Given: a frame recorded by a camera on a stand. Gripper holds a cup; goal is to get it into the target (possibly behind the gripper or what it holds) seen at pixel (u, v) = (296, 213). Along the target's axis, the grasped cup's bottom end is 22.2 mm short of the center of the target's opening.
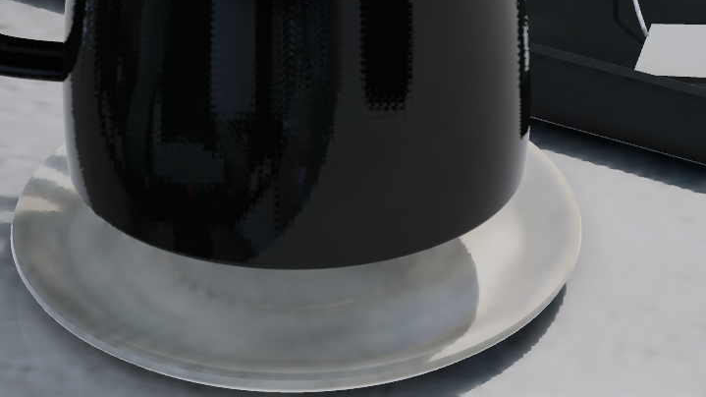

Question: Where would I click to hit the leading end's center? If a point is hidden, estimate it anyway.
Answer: (297, 159)

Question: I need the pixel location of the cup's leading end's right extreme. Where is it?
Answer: (525, 156)

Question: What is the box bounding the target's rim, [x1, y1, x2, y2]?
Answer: [29, 85, 561, 368]

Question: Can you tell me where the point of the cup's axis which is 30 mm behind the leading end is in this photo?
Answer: (296, 17)

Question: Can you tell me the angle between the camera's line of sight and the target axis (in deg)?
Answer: 58°

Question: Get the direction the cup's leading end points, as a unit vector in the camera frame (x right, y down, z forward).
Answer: [-0.01, 0.88, 0.47]

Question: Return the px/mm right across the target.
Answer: 4.9

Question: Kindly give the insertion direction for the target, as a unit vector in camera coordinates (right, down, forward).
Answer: [-0.01, 0.85, 0.52]

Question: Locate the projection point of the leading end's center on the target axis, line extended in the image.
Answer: (295, 118)

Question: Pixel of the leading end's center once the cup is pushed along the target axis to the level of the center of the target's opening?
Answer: (299, 255)

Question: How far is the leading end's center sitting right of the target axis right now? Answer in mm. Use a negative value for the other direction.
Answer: 0.3

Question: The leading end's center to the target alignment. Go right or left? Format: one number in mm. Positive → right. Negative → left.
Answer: -0.3

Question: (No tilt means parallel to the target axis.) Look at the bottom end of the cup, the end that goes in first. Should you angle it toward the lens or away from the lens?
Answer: away

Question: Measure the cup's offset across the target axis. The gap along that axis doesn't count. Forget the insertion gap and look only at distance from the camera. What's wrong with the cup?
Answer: Too close to the camera.

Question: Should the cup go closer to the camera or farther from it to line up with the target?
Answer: Farther

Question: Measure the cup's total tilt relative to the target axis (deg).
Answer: 3°
